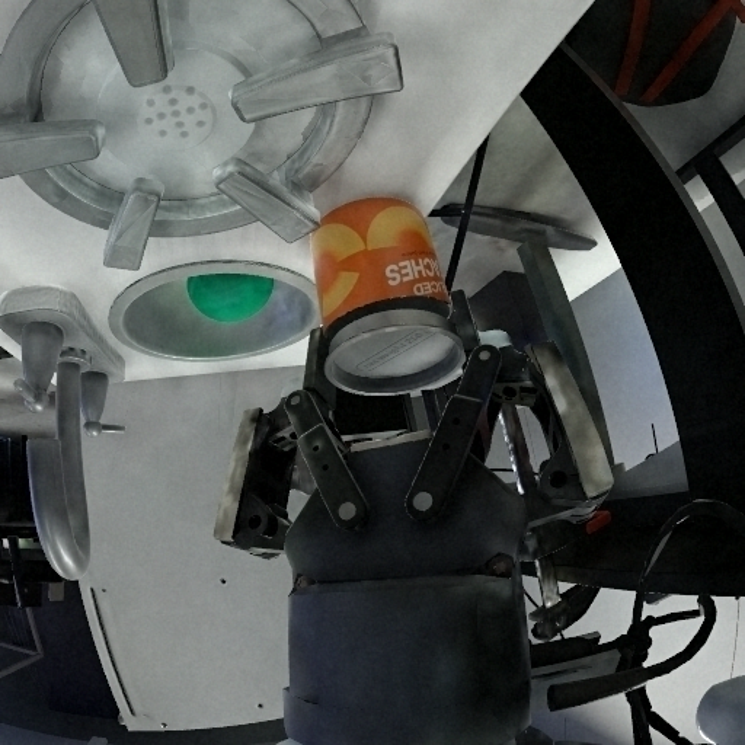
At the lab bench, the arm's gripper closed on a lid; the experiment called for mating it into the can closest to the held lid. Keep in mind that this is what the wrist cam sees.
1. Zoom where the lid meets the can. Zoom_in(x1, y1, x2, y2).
zoom_in(260, 180, 520, 440)
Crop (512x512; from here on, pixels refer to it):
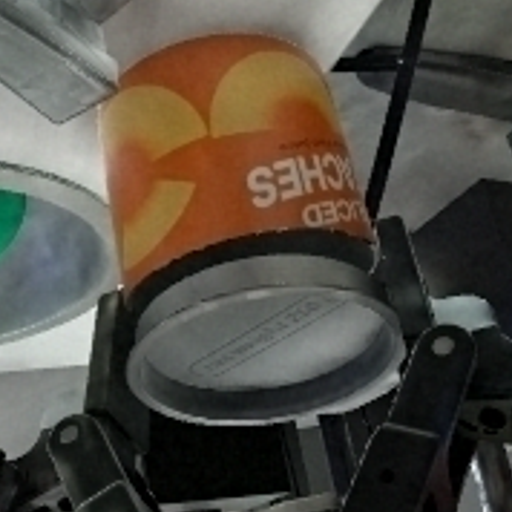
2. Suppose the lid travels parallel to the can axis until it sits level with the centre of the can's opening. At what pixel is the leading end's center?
[252, 278]
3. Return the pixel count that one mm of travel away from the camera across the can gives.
1.4
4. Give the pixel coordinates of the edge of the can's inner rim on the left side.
[132, 314]
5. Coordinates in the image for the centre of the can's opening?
[253, 286]
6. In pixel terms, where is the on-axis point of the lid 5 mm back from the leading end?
[266, 349]
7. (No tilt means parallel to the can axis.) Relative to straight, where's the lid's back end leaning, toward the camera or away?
It's leaning toward the camera.
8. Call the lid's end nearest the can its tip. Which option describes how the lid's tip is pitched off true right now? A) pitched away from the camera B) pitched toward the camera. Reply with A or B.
A
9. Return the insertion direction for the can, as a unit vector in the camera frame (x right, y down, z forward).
[-0.19, -0.95, 0.24]
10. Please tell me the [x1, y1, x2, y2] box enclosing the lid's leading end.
[136, 254, 389, 389]
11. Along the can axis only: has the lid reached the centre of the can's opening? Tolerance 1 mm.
no
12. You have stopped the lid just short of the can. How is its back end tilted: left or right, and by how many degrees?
Left, 3°
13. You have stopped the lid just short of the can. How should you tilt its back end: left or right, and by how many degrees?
Right, 3°
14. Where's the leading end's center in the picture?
[263, 331]
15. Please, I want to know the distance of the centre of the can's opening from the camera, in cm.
18.8 cm
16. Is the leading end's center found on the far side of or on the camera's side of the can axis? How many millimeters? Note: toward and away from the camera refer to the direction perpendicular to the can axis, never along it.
camera's side, 6.0 mm
